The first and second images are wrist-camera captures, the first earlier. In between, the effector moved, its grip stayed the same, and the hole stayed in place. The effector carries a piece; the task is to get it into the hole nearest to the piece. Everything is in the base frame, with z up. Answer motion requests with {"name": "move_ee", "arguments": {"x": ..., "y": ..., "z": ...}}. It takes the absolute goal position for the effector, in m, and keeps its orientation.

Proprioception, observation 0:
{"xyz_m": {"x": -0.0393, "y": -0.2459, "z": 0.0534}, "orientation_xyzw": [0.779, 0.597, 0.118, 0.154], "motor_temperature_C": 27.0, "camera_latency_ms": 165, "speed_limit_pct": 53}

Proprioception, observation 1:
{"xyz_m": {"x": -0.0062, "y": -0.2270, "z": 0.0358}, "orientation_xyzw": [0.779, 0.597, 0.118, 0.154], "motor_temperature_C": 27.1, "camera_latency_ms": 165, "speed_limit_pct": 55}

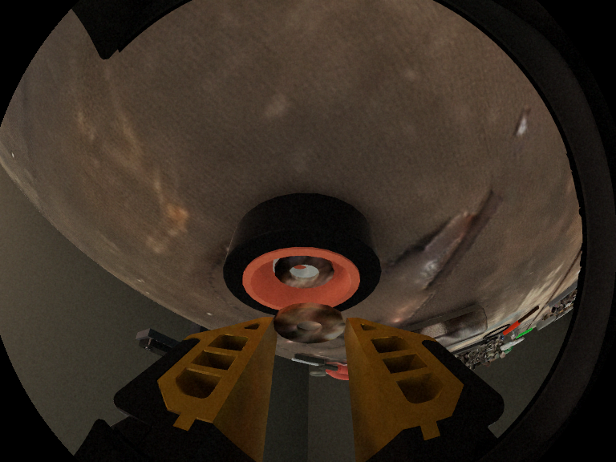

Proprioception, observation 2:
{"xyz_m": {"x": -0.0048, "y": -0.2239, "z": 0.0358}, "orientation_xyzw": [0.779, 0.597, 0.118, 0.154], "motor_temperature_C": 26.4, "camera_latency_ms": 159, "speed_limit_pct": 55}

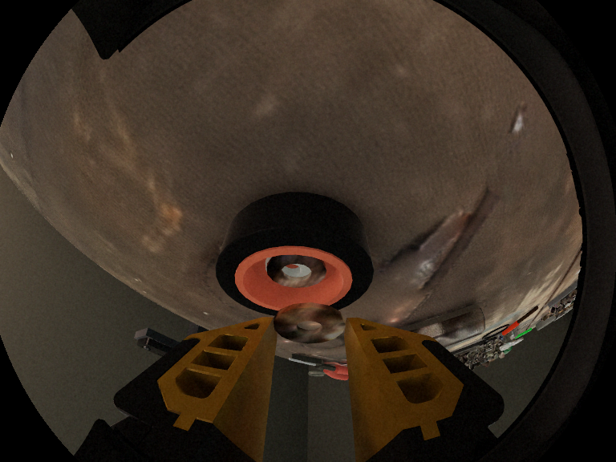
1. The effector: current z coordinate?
0.0358
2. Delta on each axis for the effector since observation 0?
{"x": 0.0345, "y": 0.0220, "z": -0.0176}
